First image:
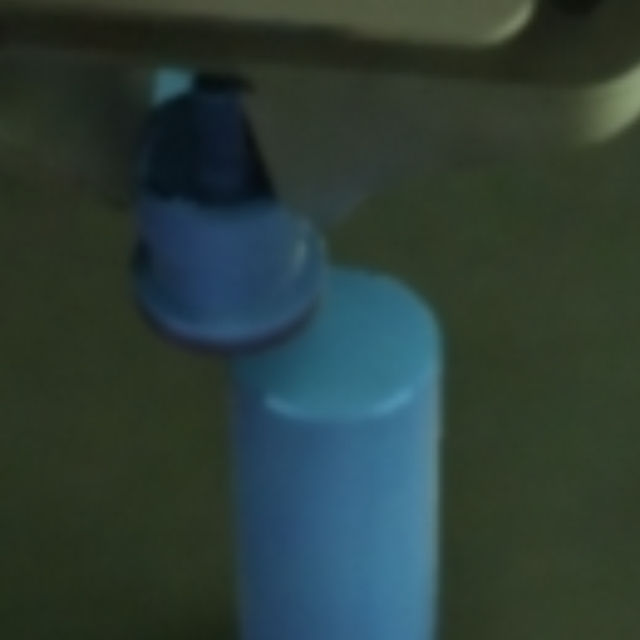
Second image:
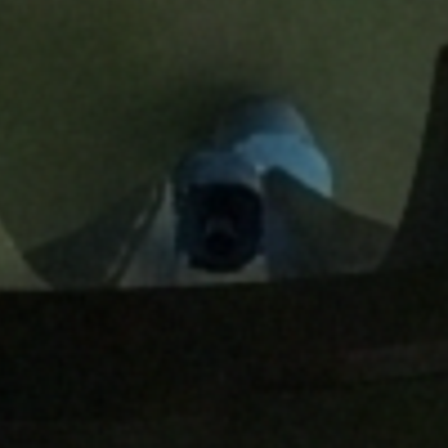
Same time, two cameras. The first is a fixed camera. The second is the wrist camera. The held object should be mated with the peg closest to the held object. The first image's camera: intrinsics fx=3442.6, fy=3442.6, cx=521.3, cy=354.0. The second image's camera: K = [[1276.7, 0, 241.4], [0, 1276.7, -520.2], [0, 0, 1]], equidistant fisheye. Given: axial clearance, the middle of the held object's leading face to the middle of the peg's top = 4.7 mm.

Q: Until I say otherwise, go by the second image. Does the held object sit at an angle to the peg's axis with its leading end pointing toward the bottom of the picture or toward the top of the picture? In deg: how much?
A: up, 5 degrees
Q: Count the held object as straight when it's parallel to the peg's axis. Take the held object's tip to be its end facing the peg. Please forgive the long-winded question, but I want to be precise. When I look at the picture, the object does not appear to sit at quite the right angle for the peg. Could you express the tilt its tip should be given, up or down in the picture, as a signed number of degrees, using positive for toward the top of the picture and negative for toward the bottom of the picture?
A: -5°
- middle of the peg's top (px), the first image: (334, 338)
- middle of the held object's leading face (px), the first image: (230, 286)
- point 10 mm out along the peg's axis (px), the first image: (333, 243)
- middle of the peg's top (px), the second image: (273, 186)
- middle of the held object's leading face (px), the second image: (217, 196)
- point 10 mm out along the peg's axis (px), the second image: (277, 199)
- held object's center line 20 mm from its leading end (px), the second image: (219, 239)
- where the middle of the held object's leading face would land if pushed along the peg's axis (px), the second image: (217, 190)
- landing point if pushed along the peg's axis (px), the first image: (231, 330)
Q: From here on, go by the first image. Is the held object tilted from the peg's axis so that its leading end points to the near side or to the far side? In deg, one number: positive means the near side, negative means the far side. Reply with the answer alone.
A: -5
